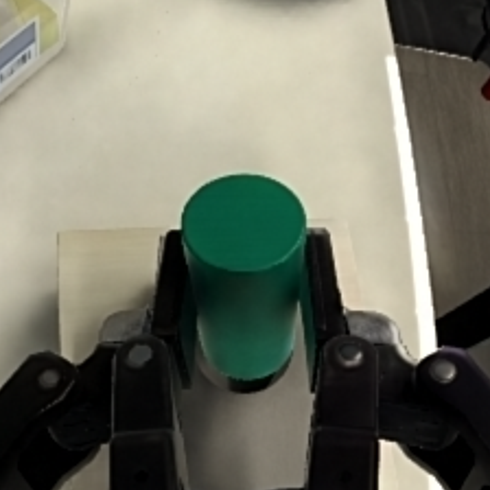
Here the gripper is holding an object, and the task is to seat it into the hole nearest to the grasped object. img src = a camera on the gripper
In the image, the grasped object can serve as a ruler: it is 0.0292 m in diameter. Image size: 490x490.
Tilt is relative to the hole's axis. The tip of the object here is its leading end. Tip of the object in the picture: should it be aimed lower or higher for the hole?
higher

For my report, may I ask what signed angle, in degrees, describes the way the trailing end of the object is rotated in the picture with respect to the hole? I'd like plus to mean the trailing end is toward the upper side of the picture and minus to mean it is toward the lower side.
+13.2°

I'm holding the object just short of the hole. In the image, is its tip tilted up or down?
Down

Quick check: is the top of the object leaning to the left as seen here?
Yes.

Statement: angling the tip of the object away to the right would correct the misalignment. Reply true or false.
false
